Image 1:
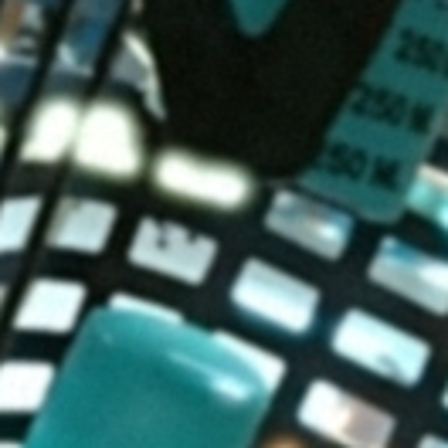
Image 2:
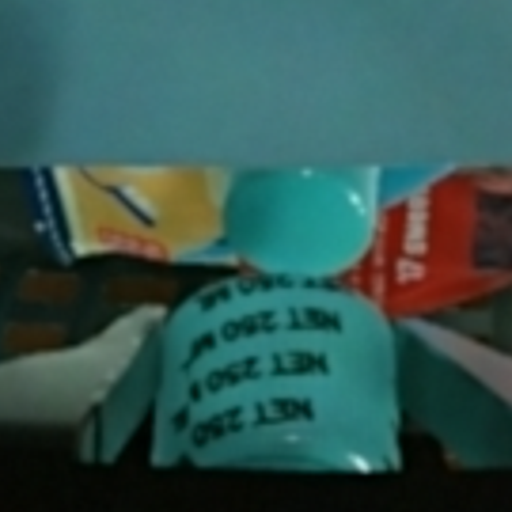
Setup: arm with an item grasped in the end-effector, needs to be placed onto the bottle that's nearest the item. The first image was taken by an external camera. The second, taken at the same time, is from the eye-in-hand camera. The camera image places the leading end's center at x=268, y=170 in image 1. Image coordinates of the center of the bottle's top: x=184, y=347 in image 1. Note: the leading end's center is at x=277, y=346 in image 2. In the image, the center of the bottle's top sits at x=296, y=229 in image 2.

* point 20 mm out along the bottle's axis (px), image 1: x=254, y=200
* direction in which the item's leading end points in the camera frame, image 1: [-0.44, 0.90, -0.05]
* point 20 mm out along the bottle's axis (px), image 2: x=284, y=324
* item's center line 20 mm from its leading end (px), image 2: x=275, y=460
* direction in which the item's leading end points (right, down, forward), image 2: [0.09, -0.56, 0.82]
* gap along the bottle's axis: 24.1 mm
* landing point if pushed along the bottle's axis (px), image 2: x=292, y=229
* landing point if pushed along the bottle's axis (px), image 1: x=183, y=349

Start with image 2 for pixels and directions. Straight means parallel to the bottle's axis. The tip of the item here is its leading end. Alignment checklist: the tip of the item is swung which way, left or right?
left

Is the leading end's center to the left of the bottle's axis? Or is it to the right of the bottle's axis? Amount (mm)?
left, 0.6 mm

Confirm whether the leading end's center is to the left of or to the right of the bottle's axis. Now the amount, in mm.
left, 0.6 mm

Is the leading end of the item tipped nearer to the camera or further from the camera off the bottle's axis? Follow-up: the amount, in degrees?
further, 1°

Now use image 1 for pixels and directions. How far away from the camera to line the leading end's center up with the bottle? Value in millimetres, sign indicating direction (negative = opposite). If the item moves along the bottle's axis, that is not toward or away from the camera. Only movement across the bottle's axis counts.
0.6

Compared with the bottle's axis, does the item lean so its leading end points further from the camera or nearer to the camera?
nearer

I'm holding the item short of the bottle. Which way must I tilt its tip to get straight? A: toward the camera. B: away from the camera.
B
